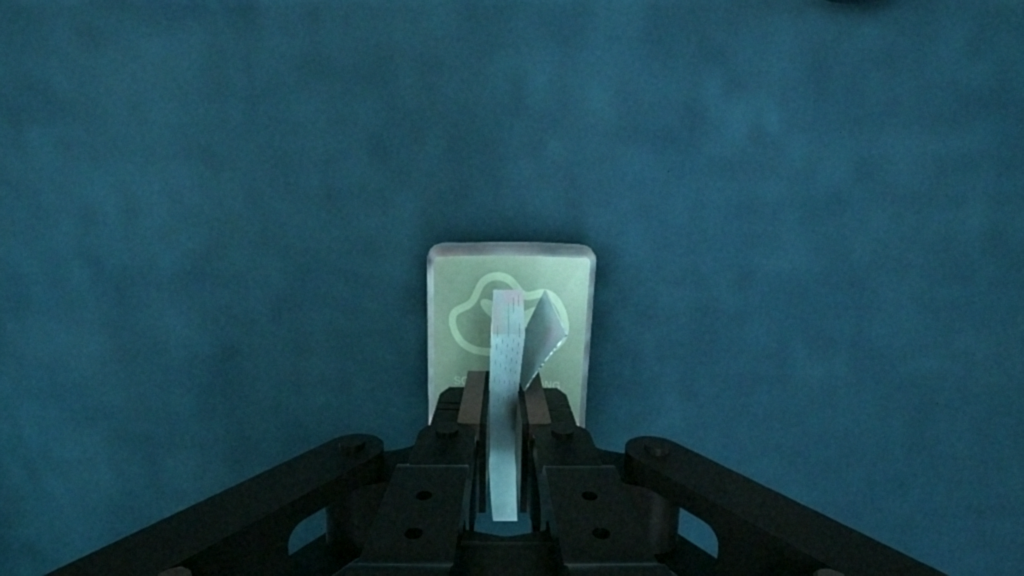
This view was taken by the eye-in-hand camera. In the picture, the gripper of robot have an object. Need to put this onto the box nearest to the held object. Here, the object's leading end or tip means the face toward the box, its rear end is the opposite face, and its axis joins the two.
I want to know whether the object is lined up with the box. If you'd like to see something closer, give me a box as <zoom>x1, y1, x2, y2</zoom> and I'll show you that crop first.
<zoom>280, 116, 740, 576</zoom>
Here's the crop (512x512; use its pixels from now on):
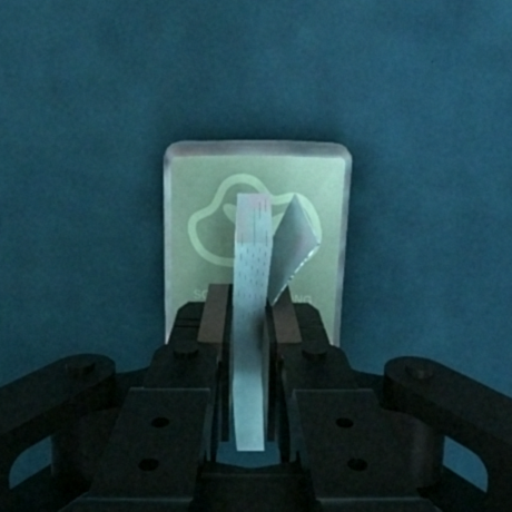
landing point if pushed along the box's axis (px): (256, 285)

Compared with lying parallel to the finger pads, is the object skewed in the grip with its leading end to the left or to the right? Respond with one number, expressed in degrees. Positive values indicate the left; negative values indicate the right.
0

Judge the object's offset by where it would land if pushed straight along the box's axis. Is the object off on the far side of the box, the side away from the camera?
Yes

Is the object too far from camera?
Yes
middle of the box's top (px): (255, 278)
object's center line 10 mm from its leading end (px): (256, 334)
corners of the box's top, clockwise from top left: (169, 153), (345, 156), (333, 392), (171, 390)

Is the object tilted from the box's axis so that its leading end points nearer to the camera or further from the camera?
nearer

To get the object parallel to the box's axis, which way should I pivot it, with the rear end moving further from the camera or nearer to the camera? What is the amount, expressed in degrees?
nearer, 22 degrees
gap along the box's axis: 16 mm
